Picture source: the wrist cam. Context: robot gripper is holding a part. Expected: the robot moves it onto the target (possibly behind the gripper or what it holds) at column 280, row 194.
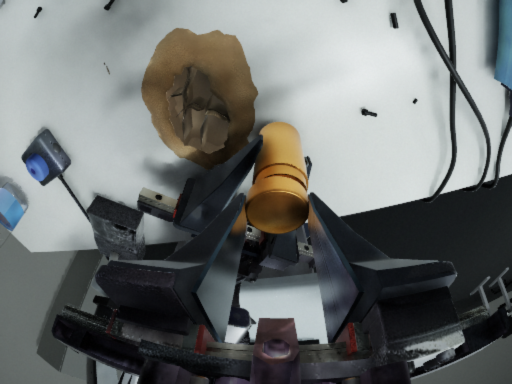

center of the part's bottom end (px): (277, 200)
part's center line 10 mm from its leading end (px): (277, 214)
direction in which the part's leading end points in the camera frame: [0.06, -0.65, 0.75]
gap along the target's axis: 6.3 mm
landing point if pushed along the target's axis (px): (277, 192)
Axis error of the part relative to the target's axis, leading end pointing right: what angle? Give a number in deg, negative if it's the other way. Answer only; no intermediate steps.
0
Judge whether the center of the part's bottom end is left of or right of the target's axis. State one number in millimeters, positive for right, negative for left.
-2.0
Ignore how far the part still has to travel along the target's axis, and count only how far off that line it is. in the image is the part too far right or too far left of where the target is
too far left
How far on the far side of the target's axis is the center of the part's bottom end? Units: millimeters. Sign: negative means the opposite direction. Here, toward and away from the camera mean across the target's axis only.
-1.5
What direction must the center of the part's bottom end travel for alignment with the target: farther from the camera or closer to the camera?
farther
